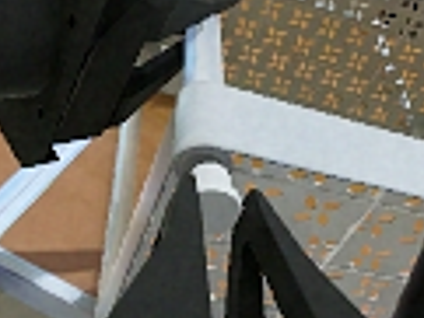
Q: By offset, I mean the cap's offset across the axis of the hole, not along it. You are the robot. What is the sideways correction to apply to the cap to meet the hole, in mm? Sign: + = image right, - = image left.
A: -1.8 mm

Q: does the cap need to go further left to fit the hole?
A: yes

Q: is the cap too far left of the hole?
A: no
